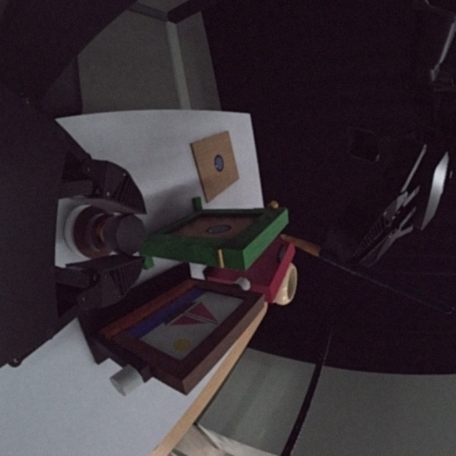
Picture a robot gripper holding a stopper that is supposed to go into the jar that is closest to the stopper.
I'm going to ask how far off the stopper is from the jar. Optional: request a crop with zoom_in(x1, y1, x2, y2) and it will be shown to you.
zoom_in(60, 190, 160, 290)
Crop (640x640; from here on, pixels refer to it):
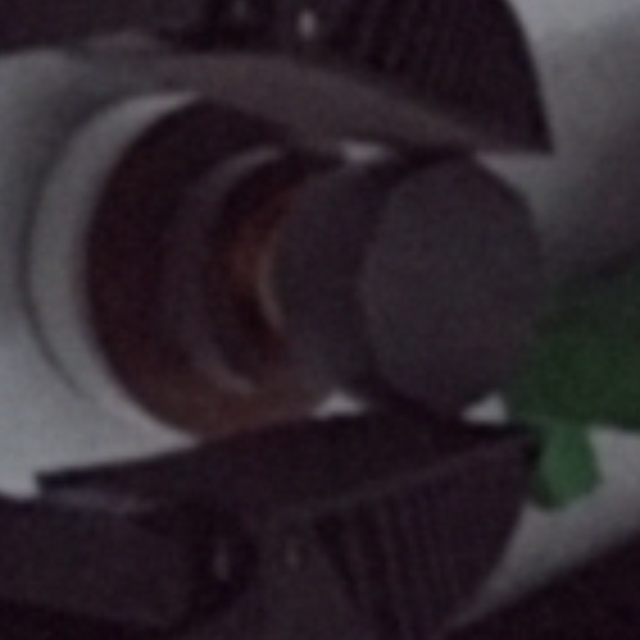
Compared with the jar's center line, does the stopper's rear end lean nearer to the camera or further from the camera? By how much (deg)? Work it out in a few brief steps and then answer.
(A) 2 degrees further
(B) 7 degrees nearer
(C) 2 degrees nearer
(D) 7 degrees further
If it were straight, the stopper would be seen about 31° from end-on
It's seen about 38° from end-on
Its rear end leans 38 - 31 = 7° further from the camera, so its leading end points nearer to the camera
Final answer: D
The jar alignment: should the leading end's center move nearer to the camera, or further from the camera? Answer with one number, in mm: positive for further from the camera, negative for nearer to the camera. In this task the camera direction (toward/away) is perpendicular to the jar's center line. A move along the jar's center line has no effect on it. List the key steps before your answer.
Leading end at (315, 277), jar at (305, 275)
Gap along the axis ≈ 8.7 mm
Pushed straight in, it lands at (284, 274)
Its miss has a component of 21.0 px nearer to the camera
Scale that way ≈ 6.08 px/mm
Offset = 21.0 / 6.08 = 3.5 mm
Final answer: 3.5
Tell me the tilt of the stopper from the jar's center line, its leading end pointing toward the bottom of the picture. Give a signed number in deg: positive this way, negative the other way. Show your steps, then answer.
Leading end at (315, 277)
20 mm back along its center line: (411, 283)
If it were straight, that would be at (396, 286)
The difference has a component of 4.4 px toward the top of the picture
At about 8.23 px/mm, that's 4.4 / 8.23 = 0.5 mm
Its rear end leans asin(0.5 / 20) = 1° that way, so its leading end points toward the bottom of the picture
Final answer: 1
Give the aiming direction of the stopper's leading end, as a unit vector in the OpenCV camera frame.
[-0.92, -0.02, 0.40]
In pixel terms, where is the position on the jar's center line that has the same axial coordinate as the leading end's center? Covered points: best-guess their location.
(336, 278)
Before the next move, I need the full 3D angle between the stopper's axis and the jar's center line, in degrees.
7 degrees
